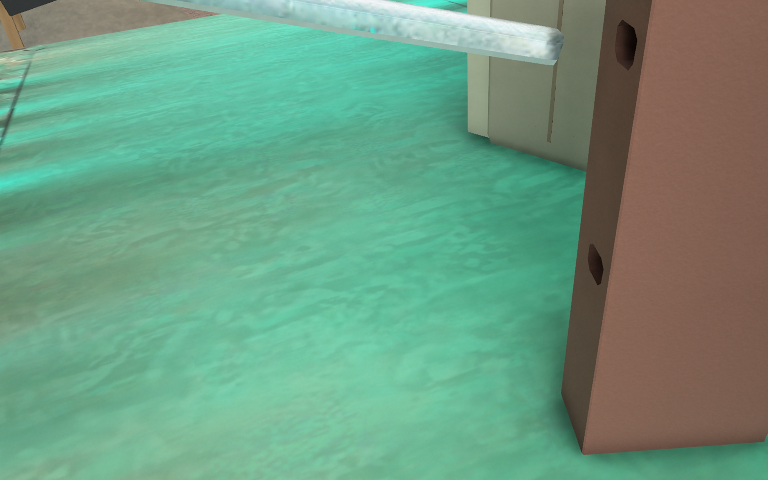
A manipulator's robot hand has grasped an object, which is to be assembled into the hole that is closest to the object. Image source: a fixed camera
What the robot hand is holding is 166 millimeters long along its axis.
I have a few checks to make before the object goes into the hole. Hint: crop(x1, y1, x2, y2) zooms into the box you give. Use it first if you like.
crop(420, 0, 690, 270)
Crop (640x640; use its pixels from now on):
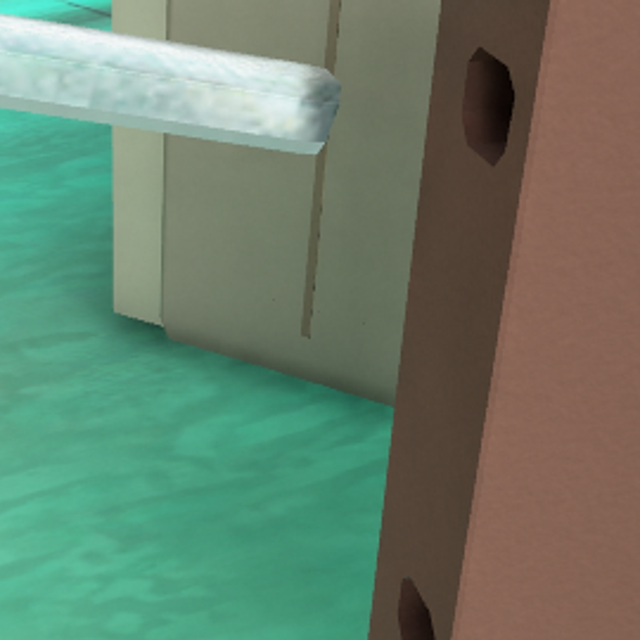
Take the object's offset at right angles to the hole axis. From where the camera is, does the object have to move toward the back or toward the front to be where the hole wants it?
front
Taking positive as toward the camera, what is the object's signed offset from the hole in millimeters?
-6.5 mm
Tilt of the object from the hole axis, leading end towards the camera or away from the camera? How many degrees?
away, 5°
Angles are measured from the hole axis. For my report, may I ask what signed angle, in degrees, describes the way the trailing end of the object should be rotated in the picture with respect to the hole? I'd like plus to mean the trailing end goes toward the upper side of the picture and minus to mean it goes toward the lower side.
-14°
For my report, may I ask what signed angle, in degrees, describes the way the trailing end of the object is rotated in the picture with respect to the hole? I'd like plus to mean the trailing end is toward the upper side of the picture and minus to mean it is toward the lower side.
+14°
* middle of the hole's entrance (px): (486, 107)
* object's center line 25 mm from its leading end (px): (65, 68)
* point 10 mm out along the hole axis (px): (375, 117)
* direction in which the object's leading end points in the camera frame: [0.99, 0.12, 0.12]
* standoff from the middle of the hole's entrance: 13.1 mm
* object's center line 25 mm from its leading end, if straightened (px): (59, 136)
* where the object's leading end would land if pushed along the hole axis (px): (460, 99)
